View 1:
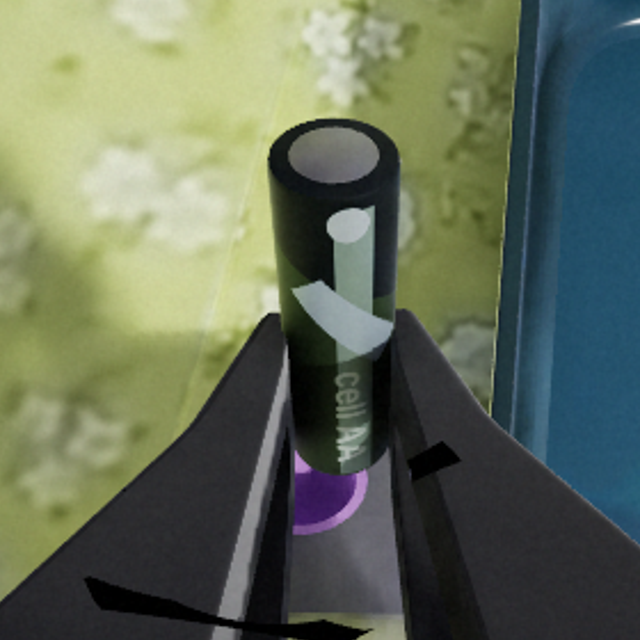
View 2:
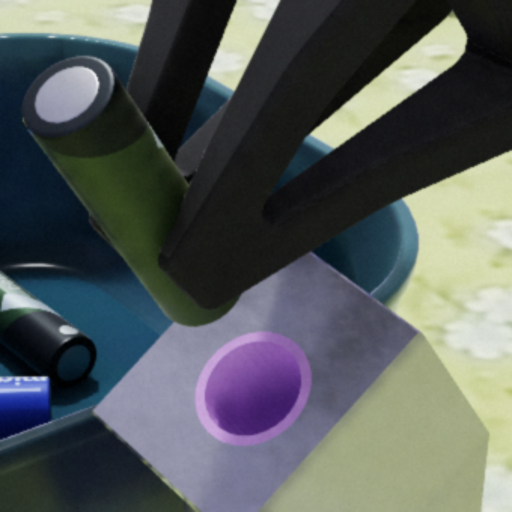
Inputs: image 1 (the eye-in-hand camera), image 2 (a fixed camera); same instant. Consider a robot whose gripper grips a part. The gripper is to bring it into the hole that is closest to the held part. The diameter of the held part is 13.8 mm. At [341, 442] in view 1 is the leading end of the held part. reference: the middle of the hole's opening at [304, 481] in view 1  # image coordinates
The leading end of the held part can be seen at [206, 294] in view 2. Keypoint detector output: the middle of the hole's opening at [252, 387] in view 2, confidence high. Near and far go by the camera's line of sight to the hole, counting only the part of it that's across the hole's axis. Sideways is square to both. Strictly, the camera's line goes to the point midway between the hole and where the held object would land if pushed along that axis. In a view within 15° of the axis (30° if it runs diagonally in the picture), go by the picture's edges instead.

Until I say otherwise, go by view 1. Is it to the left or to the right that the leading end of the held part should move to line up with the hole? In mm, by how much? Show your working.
Leading end at [341, 442], hole at [304, 481]
Gap along the axis ≈ 16.0 mm
Pushed straight in, it lands at [346, 509]
Its miss has a component of 39.2 px to the right
Scale that way ≈ 6.51 px/mm
Offset = 39.2 / 6.51 = 6.0 mm
Answer: Left, 6.0 mm
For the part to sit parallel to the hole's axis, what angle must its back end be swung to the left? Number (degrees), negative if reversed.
2
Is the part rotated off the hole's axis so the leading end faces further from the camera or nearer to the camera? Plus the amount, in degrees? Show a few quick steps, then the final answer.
Leading end at [341, 442]
50 mm back along its center line: [334, 157]
If it were straight, that would be at [318, 139]
The difference has a component of 18.5 px nearer to the camera
At about 5.42 px/mm, that's 18.5 / 5.42 = 3.4 mm
Its back end leans asin(3.4 / 50) = 4° that way, so its leading end points further from the camera
Answer: Further, 4°
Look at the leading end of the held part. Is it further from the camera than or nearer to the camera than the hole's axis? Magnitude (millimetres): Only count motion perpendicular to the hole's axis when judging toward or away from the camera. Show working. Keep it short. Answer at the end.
View 1: leading end at [341, 442], hole at [304, 481]
View 2: leading end at [206, 294], hole at [252, 387]
Let g be the gap along the axis, d the offset away from view 1's camera, and s the offset to the right in view 1
s ≈ 6.0 mm
In view 1 it looks 4.8 mm out along the axis: 0.61 g + 0.79 d - 0.03 s = 4.8
In view 2 it looks 15.2 mm out along the axis: 0.56 g - 0.24 d + 0.79 s = 15.2
Solving: g = 16.1 mm, d = -6.1 mm
Answer: Nearer, 6.1 mm
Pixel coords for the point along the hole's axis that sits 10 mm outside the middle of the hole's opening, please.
[299, 440]
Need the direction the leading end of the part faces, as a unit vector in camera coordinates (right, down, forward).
[-0.04, 0.66, 0.75]
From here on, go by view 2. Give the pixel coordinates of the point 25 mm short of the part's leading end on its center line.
[142, 202]
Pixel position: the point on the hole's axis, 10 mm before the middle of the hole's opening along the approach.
[228, 360]
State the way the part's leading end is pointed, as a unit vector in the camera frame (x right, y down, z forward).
[0.39, 0.56, 0.73]
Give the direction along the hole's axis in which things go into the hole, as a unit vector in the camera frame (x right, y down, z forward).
[0.41, 0.50, 0.76]
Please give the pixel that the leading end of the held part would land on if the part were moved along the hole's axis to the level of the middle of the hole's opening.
[245, 341]
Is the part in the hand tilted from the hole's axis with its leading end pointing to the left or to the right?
Left
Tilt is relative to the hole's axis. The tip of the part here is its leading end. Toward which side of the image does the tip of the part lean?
Left
